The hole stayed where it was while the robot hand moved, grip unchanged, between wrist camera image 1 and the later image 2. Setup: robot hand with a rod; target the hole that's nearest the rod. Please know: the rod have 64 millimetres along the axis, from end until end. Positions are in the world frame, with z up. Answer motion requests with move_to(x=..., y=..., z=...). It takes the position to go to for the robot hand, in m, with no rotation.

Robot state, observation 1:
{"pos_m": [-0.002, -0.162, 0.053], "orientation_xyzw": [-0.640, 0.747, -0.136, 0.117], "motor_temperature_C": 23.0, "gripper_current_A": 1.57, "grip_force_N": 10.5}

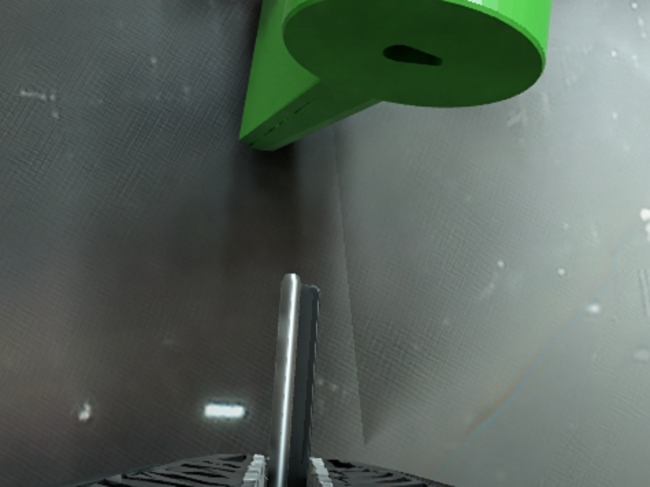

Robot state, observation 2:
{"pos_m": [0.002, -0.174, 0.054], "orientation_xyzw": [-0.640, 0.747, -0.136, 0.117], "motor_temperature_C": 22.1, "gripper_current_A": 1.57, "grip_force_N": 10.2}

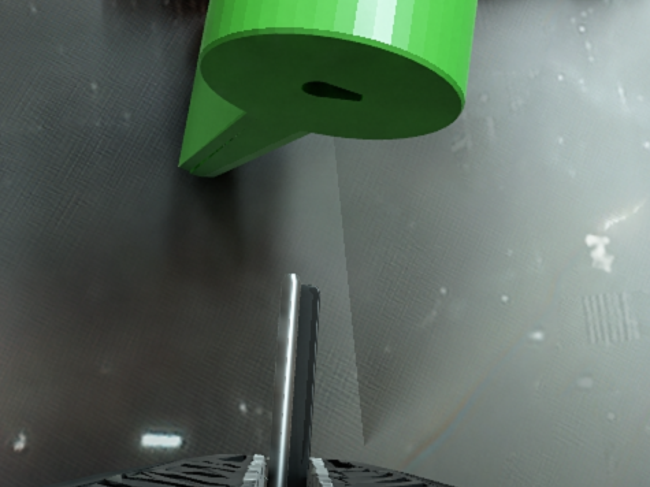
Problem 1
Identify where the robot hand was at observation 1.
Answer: [-0.002, -0.162, 0.053]
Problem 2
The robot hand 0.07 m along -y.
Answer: move_to(x=0.002, y=-0.244, z=0.054)
